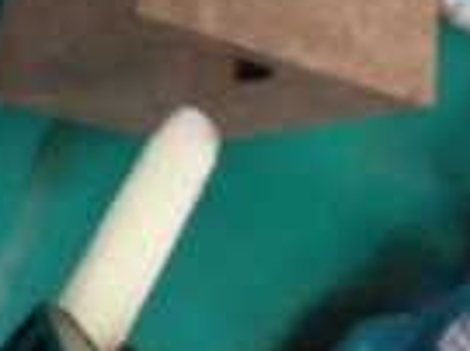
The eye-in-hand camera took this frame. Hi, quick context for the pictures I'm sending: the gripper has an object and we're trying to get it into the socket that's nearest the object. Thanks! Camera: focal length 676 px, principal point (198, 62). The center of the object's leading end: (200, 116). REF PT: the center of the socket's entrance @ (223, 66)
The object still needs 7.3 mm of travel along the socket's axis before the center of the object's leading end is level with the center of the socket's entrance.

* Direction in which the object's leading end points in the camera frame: [0.47, -0.81, 0.34]
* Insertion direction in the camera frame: [0.12, -0.95, 0.29]
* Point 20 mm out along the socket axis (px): (206, 202)
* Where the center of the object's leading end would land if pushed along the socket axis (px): (206, 70)
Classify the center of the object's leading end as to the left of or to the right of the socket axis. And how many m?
Left, 0.0024 m
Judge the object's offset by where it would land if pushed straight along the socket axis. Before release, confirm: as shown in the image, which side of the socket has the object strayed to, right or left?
Left
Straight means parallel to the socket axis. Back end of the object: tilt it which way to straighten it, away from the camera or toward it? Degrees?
Away from the camera, 5°
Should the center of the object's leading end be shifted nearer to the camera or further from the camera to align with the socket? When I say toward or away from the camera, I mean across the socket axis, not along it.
Nearer
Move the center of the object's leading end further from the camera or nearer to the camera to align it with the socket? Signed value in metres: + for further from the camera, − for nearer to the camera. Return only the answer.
-0.0033
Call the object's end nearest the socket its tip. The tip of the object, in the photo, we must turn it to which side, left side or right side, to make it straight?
left
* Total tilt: 22°
